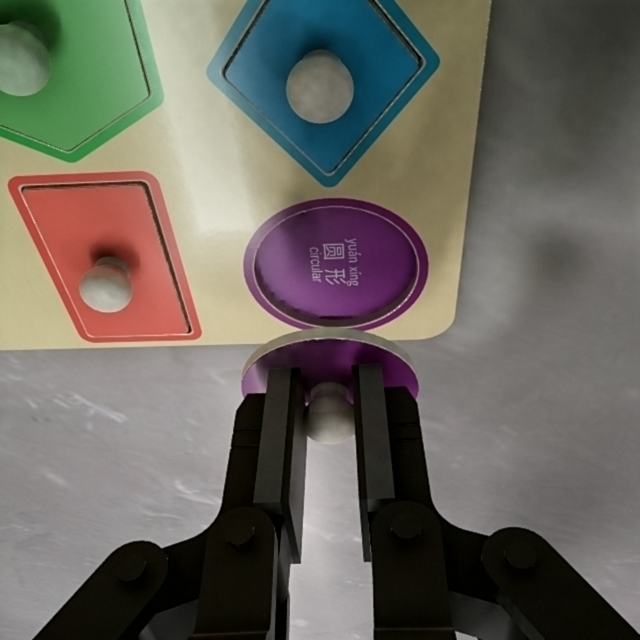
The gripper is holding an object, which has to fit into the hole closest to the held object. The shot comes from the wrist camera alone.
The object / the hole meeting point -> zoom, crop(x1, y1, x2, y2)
crop(170, 110, 500, 440)
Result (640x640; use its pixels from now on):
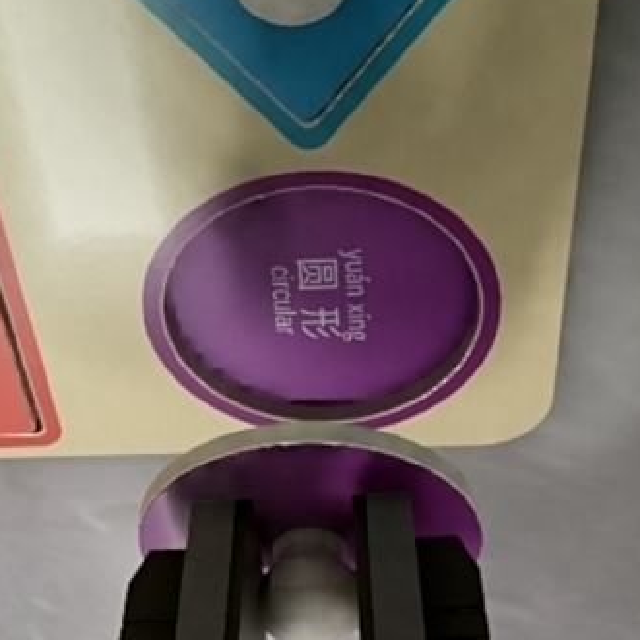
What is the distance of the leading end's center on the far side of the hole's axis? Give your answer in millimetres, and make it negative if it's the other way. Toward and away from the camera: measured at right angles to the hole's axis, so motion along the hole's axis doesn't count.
6.8
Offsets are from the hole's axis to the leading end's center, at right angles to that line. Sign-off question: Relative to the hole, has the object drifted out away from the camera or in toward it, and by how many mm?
Out away from the camera, 6.8 mm
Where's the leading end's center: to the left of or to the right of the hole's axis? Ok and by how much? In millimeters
left, 1.1 mm
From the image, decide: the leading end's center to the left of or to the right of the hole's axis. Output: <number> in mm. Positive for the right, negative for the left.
-1.1
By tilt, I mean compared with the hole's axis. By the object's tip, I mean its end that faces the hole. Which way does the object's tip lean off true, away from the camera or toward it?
Toward
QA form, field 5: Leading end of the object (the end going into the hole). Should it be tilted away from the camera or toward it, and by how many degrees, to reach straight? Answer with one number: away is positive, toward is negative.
4.1°
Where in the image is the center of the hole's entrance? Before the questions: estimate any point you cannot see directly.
[321, 315]
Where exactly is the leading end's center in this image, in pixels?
[310, 525]
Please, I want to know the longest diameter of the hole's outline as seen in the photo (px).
314 px
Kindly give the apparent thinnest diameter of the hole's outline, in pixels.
229 px
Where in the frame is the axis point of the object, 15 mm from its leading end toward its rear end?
[310, 632]
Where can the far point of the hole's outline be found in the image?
[319, 422]
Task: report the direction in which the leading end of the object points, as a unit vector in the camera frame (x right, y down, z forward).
[0.01, -0.78, 0.63]
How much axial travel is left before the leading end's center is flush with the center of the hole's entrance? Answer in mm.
31.0 mm
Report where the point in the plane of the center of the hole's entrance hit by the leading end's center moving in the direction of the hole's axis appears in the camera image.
[313, 350]
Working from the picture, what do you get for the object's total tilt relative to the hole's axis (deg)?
4.2°
